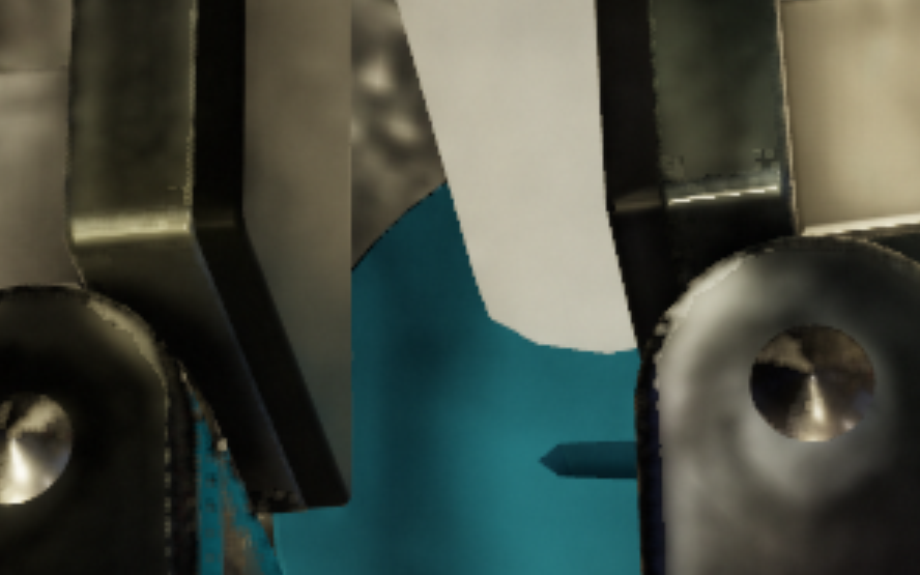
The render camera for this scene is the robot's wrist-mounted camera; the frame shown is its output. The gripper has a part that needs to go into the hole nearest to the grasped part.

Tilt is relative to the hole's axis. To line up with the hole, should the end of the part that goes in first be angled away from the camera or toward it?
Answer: toward
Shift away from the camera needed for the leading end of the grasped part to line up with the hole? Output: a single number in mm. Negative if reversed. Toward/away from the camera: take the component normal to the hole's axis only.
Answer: -0.4
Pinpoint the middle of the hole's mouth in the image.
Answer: [648, 459]
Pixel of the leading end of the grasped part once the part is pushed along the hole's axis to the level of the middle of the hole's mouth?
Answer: [647, 454]
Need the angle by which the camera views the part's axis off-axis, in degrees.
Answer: 18
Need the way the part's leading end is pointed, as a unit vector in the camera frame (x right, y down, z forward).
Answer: [0.12, 0.42, 0.90]
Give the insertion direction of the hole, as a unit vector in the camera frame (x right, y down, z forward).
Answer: [0.14, 0.49, 0.86]
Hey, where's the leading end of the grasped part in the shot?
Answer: [610, 340]
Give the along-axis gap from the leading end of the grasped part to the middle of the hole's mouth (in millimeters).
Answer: 18.6
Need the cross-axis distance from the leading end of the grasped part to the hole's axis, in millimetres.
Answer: 0.4
